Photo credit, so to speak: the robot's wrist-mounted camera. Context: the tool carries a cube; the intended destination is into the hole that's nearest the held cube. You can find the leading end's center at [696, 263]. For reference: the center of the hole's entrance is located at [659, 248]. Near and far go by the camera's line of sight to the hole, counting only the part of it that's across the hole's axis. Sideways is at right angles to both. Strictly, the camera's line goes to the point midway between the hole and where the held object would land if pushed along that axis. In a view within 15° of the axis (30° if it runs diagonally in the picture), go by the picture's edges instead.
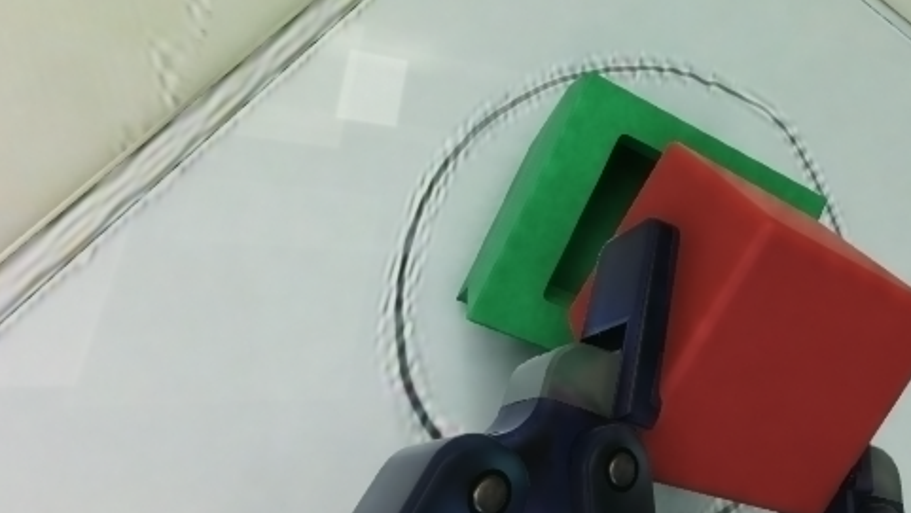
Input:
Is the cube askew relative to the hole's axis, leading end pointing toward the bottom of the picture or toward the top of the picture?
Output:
up

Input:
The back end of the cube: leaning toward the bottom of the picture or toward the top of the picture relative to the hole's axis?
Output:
down

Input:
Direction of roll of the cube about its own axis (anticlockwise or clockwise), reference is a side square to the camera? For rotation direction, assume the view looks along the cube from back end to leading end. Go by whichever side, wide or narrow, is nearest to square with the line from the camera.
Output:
anticlockwise

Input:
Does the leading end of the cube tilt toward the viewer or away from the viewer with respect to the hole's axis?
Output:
toward

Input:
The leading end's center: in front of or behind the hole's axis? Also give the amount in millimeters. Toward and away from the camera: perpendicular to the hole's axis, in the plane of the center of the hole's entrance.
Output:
behind, 1.6 mm

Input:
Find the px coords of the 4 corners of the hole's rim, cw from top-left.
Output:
[621, 131], [763, 205], [695, 361], [540, 298]

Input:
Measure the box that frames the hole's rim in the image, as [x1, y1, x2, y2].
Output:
[540, 131, 763, 361]

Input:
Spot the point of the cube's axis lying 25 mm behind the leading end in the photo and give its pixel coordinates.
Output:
[738, 315]

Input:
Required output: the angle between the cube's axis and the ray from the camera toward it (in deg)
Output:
35.1°

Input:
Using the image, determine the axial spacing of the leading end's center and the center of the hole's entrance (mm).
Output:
25.4 mm

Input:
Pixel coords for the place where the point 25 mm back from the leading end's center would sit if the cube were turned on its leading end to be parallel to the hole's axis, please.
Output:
[738, 285]

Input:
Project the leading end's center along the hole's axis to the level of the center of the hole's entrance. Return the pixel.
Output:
[665, 247]

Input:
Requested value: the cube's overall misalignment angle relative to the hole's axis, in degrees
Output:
15.8°
